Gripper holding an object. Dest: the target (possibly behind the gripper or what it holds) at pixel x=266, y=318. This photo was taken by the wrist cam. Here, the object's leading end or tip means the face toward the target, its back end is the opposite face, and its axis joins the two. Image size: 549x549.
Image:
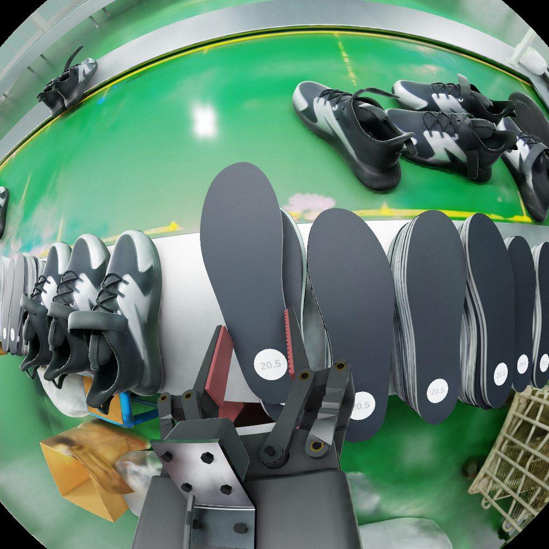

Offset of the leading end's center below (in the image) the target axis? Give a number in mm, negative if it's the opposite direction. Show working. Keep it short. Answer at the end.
Leading end at (246, 283), target at (266, 318)
Gap along the axis ≈ 18.8 mm
Pushed straight on, it lands at (251, 285)
Its miss has a component of 32.6 px up in the image
Scale that way ≈ 1.07 px/mm
Offset = 32.6 / 1.07 = 30.5 mm
Answer: -30.5
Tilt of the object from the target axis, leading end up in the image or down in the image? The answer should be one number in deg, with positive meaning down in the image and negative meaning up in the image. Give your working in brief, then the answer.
Leading end at (246, 283)
10 mm back along its center line: (244, 284)
If it were straight, that would be at (244, 282)
The difference has a component of 1.3 px down in the image
At about 1.2 px/mm, that's 1.3 / 1.2 = 1.1 mm
Its back end leans asin(1.1 / 10) = 6° that way, so its leading end points up in the image
Answer: -6
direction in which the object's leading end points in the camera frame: [0.12, 0.02, 0.99]
